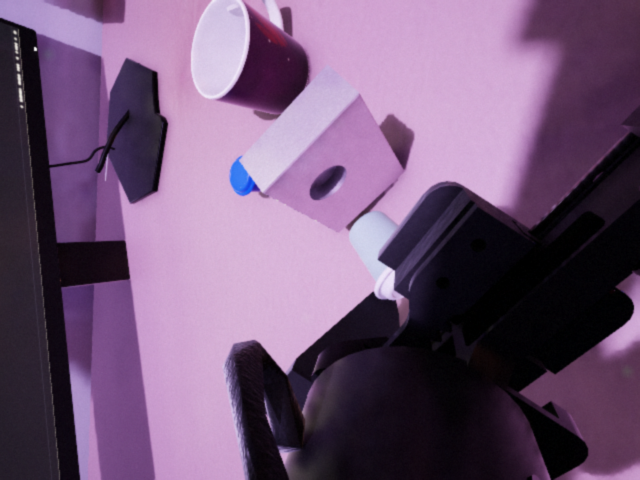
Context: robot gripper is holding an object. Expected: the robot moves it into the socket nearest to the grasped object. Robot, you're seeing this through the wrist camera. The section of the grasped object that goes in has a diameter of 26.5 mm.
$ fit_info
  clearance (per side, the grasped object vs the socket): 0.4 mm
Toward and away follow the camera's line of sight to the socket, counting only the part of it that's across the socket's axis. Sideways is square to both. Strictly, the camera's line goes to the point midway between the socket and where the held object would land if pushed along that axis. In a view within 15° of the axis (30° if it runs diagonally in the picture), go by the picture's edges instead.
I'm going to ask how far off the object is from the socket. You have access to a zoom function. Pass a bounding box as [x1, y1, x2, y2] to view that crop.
[280, 140, 410, 270]
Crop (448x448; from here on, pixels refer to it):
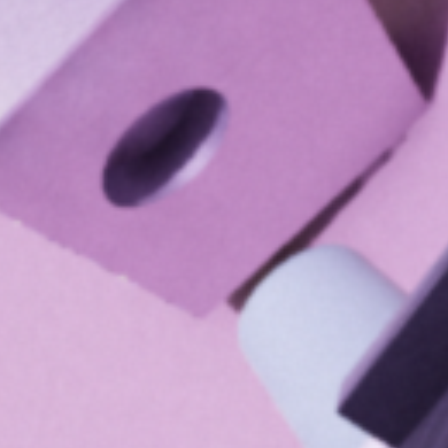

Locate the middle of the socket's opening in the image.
(166, 150)

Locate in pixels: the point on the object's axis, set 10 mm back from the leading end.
(332, 338)

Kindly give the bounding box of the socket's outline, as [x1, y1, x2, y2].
[101, 87, 229, 207]

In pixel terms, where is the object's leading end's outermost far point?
(320, 325)

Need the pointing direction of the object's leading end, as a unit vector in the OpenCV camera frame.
[-0.49, -0.67, 0.56]

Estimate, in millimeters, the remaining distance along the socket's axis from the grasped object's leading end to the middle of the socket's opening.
37.7 mm

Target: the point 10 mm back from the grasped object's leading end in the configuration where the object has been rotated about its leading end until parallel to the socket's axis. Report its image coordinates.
(335, 342)

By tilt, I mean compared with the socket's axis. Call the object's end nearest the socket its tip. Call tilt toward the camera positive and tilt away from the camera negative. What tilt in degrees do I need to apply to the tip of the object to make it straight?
+9°
